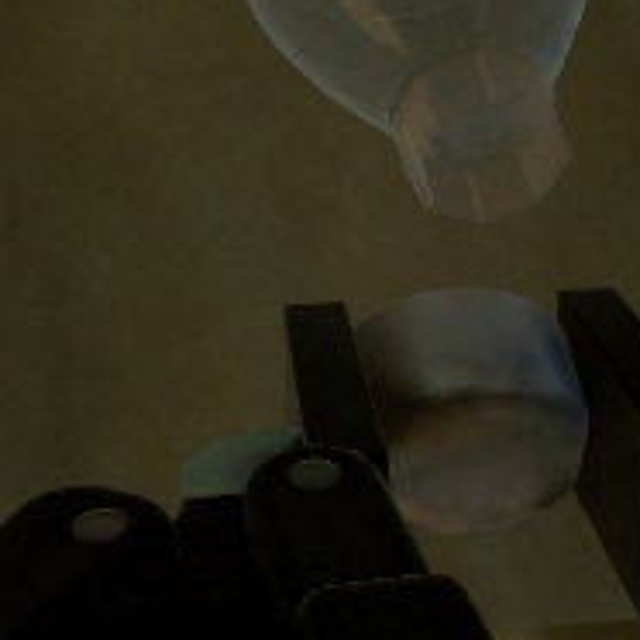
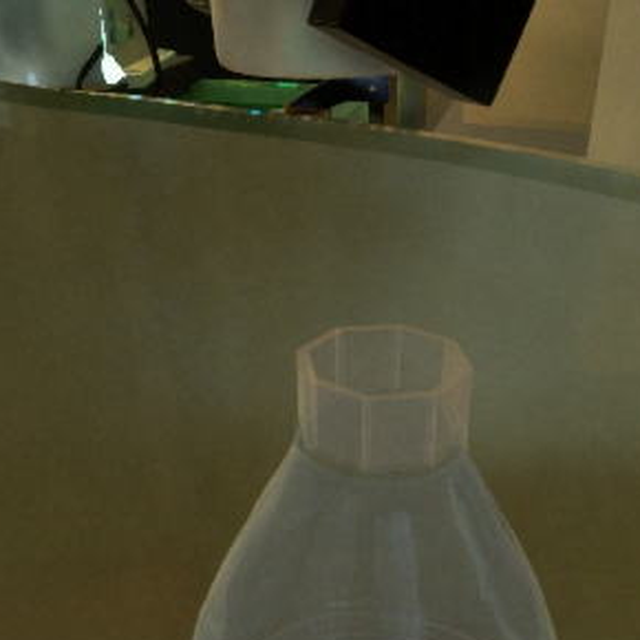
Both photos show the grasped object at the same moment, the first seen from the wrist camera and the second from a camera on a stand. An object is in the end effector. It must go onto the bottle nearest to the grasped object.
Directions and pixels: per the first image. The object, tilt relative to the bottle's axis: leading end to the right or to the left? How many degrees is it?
right, 2°
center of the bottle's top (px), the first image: (487, 162)
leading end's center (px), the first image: (449, 362)
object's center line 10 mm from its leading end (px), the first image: (464, 434)
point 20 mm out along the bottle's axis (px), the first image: (522, 269)
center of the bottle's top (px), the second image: (382, 359)
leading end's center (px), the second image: (336, 62)
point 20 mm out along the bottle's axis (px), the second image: (388, 204)
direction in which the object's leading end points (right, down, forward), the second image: [0.03, 0.86, 0.51]
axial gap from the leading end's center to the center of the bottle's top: 34.0 mm
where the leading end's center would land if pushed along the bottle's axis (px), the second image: (335, 326)
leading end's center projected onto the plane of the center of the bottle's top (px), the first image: (401, 168)

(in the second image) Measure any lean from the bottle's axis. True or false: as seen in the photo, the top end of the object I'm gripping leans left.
True

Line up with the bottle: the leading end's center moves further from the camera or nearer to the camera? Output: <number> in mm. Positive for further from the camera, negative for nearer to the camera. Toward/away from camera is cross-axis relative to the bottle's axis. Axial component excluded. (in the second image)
-10.1
